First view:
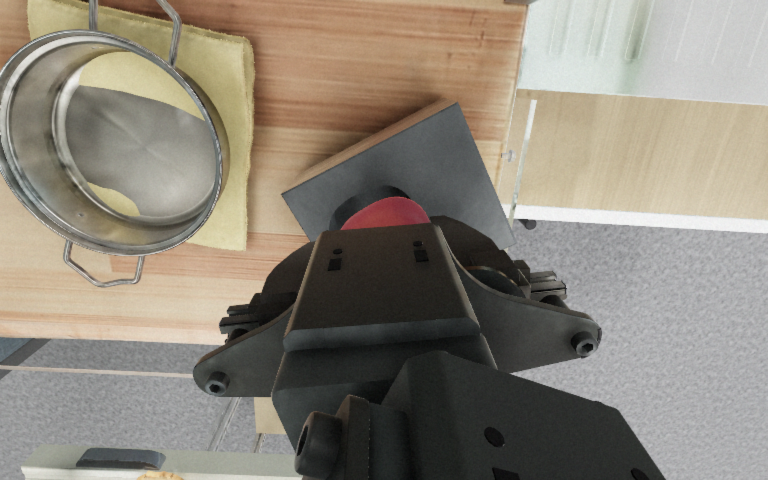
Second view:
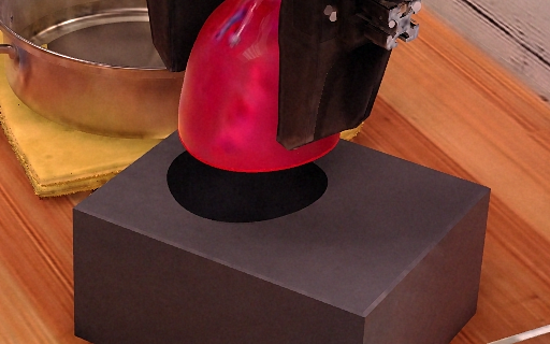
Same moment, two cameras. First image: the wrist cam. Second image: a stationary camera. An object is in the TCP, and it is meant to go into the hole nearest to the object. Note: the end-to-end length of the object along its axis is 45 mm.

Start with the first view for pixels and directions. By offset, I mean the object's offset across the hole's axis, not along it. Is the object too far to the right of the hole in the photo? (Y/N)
Y
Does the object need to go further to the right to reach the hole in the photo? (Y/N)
N
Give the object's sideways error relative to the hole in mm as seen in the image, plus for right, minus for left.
+5 mm
